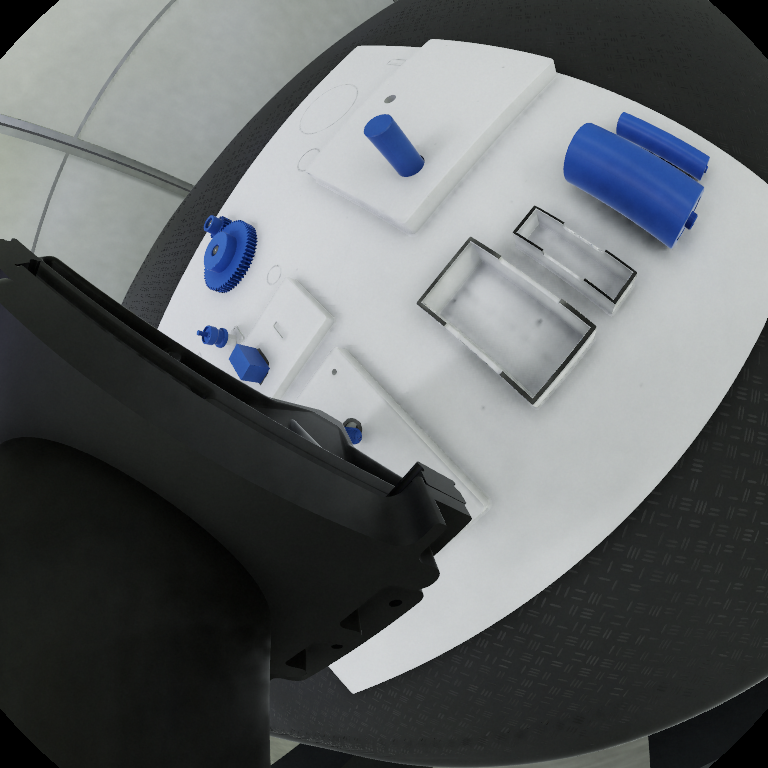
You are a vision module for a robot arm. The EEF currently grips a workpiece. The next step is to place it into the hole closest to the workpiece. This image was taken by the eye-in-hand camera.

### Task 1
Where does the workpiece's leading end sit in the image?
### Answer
(354, 436)
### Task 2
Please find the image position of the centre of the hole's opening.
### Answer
(351, 430)
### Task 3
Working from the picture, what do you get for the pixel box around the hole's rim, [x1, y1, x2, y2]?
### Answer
[344, 421, 358, 439]
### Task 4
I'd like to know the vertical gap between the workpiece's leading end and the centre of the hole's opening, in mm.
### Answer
3.1
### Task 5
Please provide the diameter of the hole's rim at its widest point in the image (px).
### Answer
18
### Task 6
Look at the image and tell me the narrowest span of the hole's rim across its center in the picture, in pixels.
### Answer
14
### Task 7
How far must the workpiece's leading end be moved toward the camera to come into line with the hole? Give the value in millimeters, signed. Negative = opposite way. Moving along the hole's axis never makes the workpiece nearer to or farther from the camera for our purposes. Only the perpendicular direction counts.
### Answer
-4.1
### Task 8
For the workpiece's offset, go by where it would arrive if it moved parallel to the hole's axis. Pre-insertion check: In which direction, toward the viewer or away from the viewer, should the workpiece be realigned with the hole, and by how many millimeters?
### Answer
Away from the viewer, 4.1 mm
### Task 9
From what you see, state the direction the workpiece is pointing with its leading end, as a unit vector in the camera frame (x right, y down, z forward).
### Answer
[0.47, 0.15, 0.87]
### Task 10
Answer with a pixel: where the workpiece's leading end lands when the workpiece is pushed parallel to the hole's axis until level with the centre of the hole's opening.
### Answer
(358, 435)
